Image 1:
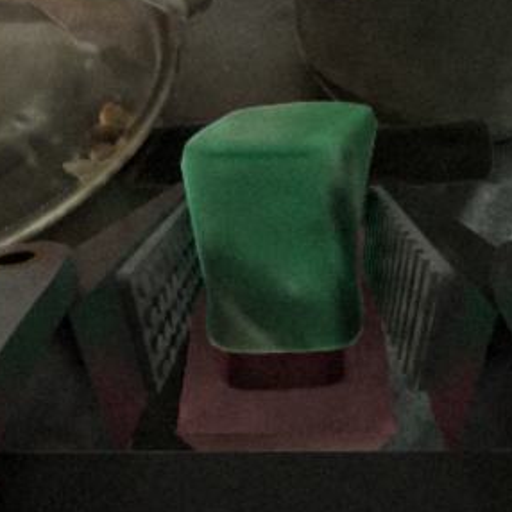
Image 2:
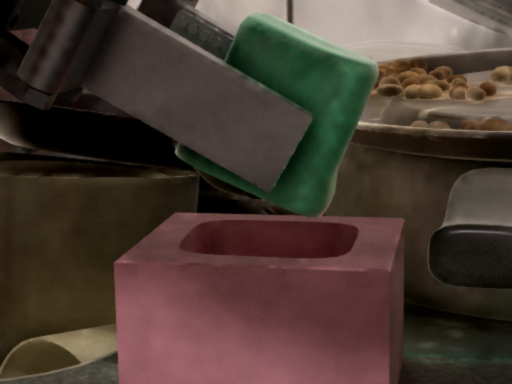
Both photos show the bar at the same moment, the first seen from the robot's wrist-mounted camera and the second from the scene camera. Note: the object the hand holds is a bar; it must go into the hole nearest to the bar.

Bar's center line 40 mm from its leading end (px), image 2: (306, 47)
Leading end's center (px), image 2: (253, 175)
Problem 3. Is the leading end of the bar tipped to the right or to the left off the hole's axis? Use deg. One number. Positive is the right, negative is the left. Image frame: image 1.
-1
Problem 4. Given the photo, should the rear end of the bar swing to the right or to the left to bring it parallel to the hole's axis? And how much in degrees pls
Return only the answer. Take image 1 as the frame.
Left, 1 degree
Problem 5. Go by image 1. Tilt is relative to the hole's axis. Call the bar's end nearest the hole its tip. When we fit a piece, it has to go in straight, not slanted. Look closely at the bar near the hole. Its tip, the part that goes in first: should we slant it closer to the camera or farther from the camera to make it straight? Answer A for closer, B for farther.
B
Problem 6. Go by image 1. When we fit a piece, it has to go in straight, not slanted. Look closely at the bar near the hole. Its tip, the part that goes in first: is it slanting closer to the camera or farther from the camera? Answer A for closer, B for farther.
A
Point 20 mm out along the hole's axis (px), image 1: (285, 279)
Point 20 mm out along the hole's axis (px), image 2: (268, 170)
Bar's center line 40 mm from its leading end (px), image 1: (286, 139)
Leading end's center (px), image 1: (287, 294)
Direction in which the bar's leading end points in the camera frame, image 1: [0.00, 0.79, 0.62]
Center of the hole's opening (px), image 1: (286, 314)
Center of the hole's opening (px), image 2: (269, 237)
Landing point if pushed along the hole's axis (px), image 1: (288, 325)
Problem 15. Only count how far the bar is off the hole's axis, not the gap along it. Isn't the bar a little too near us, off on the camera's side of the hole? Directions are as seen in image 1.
Yes
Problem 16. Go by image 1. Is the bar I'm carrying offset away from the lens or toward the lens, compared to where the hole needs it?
It's offset toward the lens.
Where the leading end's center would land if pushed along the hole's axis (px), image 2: (255, 237)
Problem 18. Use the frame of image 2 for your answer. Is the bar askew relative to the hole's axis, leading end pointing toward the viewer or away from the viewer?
Away
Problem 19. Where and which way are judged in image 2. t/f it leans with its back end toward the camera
true
